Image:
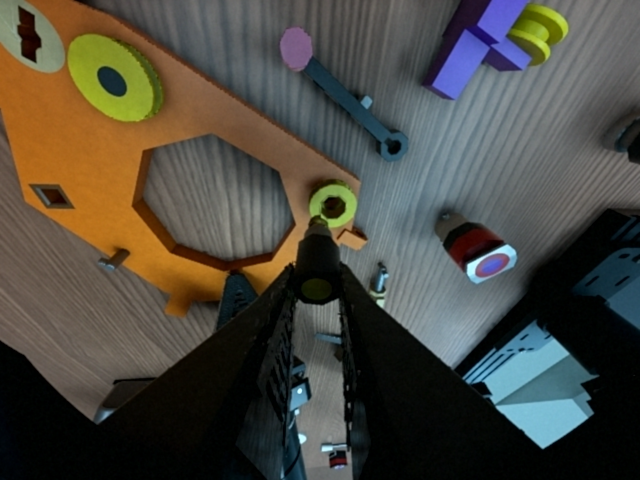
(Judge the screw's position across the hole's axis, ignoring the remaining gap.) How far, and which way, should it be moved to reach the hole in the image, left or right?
11.5 mm right
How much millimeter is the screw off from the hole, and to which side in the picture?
11.5 mm to the left
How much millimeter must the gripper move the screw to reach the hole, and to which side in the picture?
11.5 mm to the right
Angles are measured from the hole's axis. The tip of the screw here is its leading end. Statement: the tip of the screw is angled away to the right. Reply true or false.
true
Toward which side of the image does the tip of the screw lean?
Right
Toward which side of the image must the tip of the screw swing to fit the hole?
Left
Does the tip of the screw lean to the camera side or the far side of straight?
It leans to the far side, by 2°.
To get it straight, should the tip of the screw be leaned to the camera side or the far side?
Lean it 2° to the camera side.
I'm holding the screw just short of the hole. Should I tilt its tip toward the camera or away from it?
Toward the camera.
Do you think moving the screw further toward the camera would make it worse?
Yes
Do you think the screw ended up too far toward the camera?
Yes
